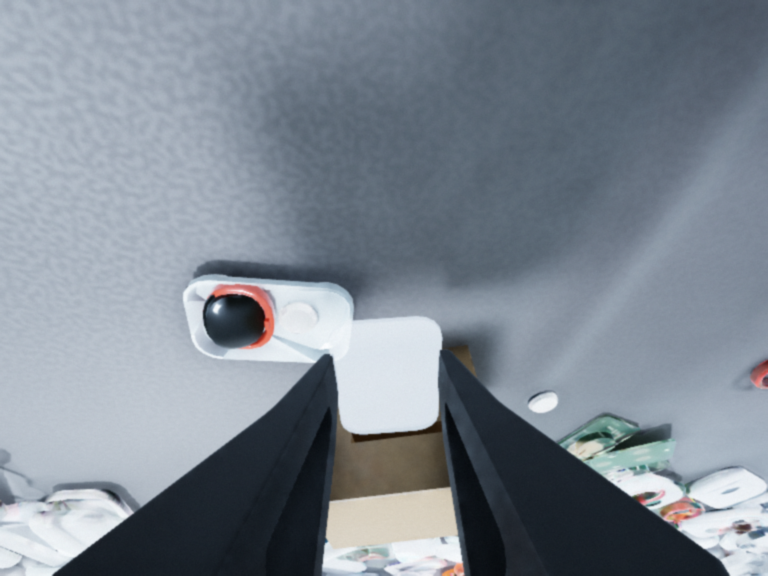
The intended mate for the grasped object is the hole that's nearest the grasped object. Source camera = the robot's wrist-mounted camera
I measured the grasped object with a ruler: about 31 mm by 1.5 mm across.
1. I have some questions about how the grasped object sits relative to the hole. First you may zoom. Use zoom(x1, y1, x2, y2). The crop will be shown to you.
zoom(280, 260, 520, 500)
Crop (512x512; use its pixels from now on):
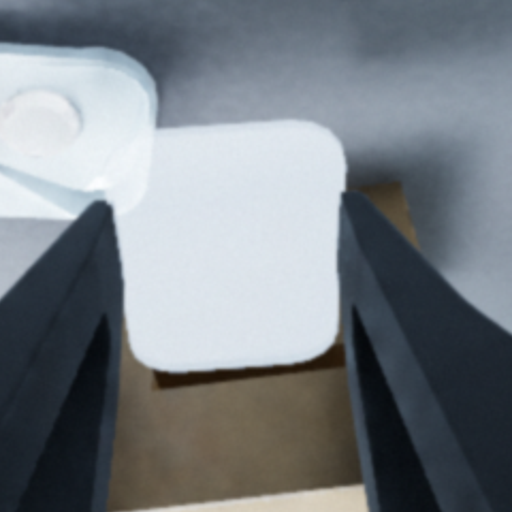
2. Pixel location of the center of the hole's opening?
(257, 365)
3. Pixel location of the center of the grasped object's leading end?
(235, 363)
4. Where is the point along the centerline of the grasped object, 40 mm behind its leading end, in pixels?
(224, 170)
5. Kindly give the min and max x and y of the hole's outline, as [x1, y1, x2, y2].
[151, 341, 367, 390]
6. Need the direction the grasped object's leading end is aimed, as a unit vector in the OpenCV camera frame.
[0.04, 0.82, 0.57]
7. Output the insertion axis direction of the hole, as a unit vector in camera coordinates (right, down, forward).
[0.14, 0.75, 0.64]
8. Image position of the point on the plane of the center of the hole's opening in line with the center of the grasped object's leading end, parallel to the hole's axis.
(236, 368)
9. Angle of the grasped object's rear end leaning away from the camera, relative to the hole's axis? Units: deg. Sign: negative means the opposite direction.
5
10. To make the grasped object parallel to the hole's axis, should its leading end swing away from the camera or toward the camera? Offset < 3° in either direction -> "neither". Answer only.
away
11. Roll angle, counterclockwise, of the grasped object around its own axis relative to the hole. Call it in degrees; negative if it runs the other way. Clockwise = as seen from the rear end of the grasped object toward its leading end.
1
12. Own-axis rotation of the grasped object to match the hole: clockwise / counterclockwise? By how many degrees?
clockwise, 1°
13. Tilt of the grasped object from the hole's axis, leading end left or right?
left
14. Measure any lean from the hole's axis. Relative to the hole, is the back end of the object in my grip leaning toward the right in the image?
Yes
